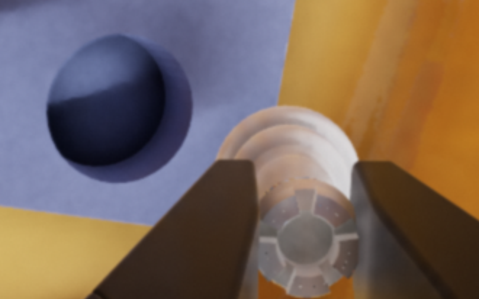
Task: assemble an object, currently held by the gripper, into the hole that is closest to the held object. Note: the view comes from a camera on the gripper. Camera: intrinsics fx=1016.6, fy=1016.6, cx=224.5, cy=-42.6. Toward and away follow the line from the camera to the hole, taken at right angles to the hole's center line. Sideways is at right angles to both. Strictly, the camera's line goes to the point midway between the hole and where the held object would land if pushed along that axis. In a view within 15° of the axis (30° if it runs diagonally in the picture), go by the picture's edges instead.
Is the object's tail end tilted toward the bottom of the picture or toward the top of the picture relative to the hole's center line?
down
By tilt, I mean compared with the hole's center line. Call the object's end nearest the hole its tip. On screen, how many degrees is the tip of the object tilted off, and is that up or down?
11°, up
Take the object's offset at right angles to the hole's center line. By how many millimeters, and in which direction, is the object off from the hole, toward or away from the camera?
18 mm away from the camera
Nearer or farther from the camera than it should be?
farther
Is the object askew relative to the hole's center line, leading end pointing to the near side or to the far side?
far side
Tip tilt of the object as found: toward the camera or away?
As found, the tip is tilted 13° away from the camera.
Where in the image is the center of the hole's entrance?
(121, 108)
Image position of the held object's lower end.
(285, 176)
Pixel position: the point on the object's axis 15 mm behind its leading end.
(296, 208)
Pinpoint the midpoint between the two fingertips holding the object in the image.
(291, 207)
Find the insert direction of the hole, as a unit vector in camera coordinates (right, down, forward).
[-0.30, 0.05, 0.95]
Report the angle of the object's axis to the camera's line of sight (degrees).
14
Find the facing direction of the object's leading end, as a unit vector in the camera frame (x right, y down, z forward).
[-0.02, -0.03, 1.00]
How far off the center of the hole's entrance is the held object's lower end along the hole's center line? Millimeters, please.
Hard to tell when looking along the axis: about 17 to 32 mm. A look from the side would settle it.
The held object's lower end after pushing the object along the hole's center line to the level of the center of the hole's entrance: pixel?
(233, 153)
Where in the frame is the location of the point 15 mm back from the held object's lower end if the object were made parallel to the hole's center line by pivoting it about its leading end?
(333, 197)
